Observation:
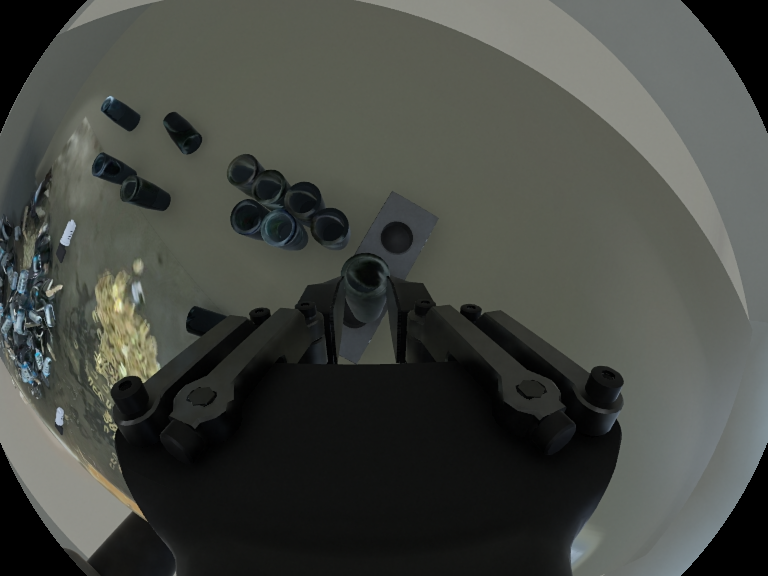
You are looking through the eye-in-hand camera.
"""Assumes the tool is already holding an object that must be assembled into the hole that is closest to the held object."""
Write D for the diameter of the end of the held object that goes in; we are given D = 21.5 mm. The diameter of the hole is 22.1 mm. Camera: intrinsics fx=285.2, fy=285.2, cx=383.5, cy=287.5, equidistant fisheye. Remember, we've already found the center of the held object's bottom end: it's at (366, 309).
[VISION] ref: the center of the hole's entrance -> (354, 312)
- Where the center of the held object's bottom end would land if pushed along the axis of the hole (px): (366, 307)
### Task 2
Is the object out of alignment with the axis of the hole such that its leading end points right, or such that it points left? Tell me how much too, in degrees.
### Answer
Right, 1°
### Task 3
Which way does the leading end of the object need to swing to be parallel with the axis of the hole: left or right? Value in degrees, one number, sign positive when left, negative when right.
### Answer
+1
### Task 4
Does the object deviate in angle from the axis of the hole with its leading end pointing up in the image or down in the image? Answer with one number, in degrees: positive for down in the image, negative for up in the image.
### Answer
+24
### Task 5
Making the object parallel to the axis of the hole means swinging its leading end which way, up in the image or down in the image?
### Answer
Up
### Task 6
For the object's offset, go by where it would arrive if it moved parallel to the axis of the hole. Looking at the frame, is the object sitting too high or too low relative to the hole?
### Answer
Too high
